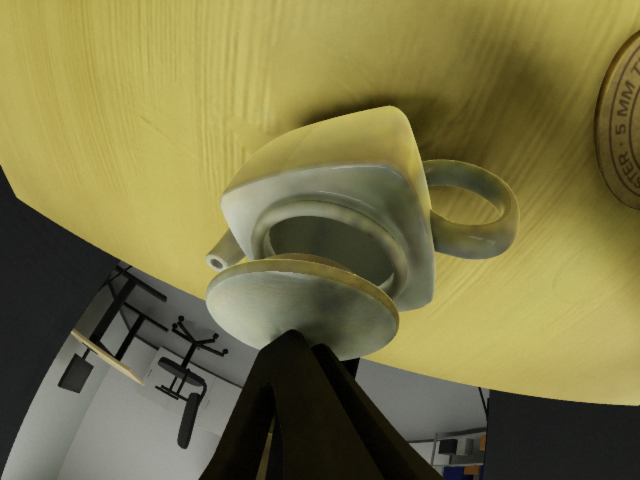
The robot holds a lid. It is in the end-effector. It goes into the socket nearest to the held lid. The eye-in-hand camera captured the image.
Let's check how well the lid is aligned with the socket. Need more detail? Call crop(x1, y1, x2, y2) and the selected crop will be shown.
crop(170, 140, 460, 430)
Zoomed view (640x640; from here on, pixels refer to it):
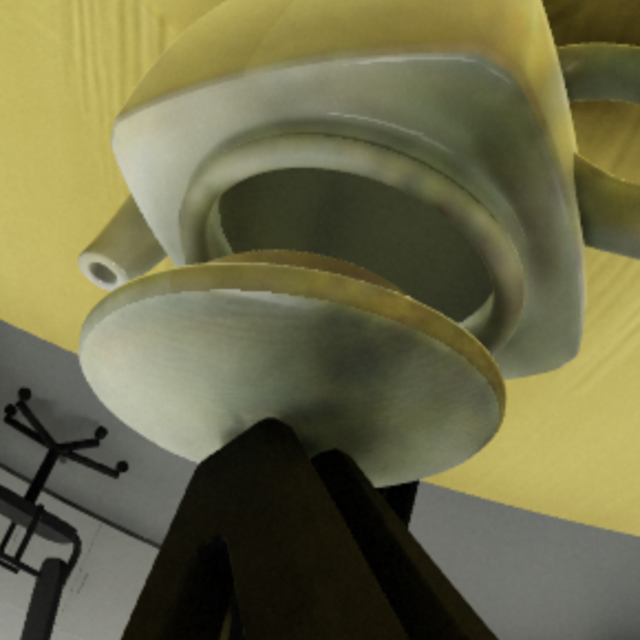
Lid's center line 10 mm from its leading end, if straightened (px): (276, 393)
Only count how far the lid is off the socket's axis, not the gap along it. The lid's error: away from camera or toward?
Away from the camera.
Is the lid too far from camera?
Yes
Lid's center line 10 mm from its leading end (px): (288, 396)
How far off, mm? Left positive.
3 mm
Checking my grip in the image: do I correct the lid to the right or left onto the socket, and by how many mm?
Right, 3 mm
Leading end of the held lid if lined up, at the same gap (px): (332, 312)
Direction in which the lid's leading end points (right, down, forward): [0.11, -0.73, 0.67]
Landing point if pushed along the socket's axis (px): (306, 312)
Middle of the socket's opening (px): (339, 290)
